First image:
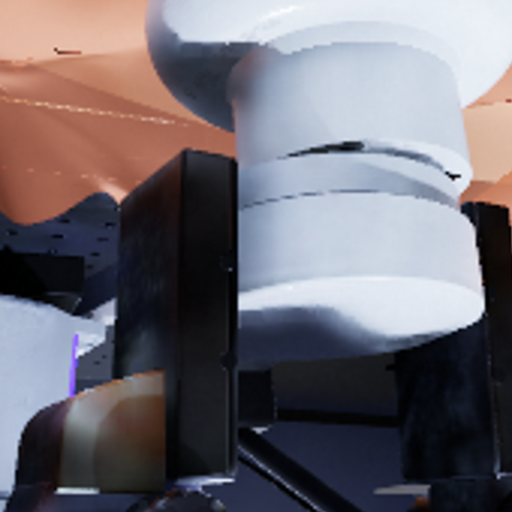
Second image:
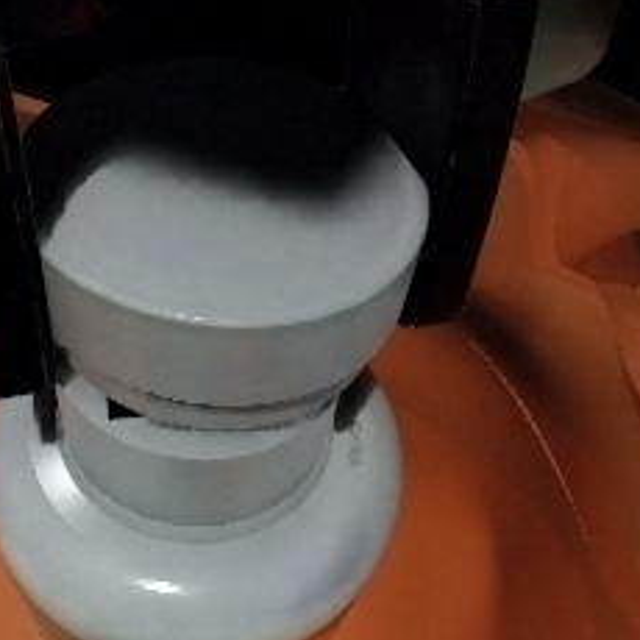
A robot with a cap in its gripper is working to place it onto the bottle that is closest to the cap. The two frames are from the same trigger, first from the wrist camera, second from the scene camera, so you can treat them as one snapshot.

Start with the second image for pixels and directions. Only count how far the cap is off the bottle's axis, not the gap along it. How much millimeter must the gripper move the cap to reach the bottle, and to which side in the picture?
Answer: 1 mm to the left

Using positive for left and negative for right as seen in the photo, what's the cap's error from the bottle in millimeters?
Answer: -1 mm

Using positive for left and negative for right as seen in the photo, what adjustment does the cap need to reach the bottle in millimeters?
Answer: +1 mm

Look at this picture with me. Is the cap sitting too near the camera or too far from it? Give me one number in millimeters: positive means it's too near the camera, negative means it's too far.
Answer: -4 mm

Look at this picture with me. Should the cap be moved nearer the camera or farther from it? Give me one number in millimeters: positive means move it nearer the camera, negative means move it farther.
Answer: +4 mm

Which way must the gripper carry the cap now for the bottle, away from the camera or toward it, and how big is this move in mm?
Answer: Toward the camera, 4 mm.
